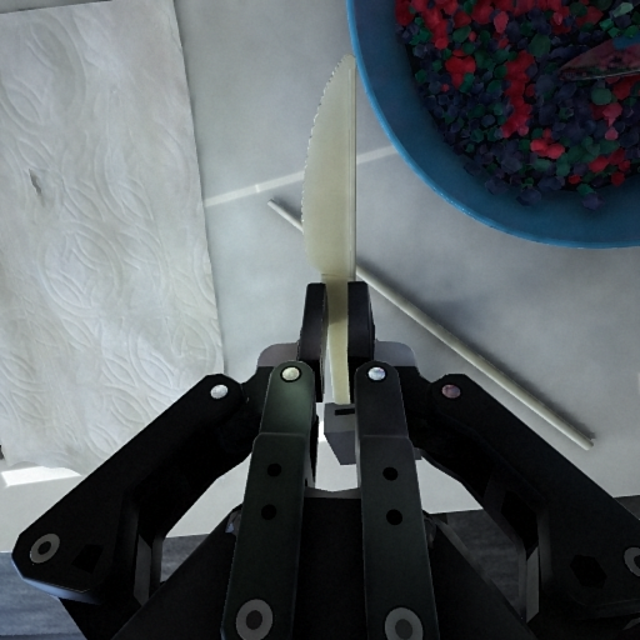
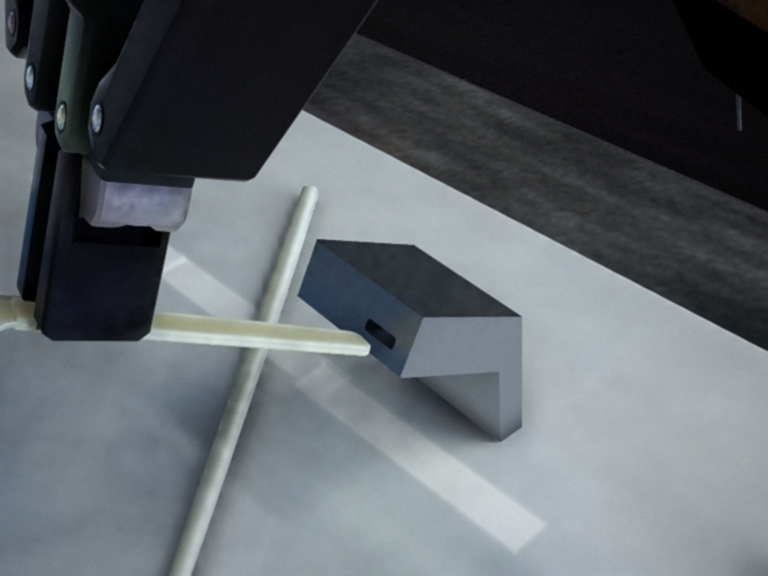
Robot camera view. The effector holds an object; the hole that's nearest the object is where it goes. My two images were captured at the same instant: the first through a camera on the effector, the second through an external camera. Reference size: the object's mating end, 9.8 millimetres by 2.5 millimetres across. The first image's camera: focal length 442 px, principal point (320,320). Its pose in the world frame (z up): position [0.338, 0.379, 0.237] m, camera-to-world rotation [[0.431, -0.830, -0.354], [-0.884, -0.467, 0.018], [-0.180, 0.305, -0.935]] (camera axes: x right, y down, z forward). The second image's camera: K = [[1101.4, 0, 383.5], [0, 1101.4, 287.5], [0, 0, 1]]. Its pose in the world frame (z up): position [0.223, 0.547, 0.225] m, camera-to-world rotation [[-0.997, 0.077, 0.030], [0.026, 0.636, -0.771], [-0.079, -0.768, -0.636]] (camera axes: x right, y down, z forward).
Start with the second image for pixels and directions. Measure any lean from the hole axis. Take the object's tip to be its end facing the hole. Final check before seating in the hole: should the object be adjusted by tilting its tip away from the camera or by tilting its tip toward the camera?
It should be adjusted by tilting its tip 10° away from the camera.

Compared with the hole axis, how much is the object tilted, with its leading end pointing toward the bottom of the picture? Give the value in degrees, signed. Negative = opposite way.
6

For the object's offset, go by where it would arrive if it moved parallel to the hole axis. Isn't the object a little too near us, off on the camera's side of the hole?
No

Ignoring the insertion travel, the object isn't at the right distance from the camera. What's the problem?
It's too far from the camera.
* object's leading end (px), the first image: (343,402)
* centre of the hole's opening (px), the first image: (345,411)
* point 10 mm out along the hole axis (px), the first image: (340,400)
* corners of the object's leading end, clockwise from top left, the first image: (334,400), (352,400), (352,404), (334,405)
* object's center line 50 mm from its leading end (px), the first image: (340,335)
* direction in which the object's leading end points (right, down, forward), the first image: [0.06, 0.67, 0.74]
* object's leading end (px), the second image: (364,344)
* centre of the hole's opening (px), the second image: (380,333)
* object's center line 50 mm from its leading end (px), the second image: (167,325)
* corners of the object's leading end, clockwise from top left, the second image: (357,331), (374,347), (371,357), (354,340)
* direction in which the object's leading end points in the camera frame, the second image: [0.82, 0.10, 0.56]
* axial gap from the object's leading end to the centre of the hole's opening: 0.004 m
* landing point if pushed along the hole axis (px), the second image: (376,343)
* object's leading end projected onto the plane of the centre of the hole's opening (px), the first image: (345,407)
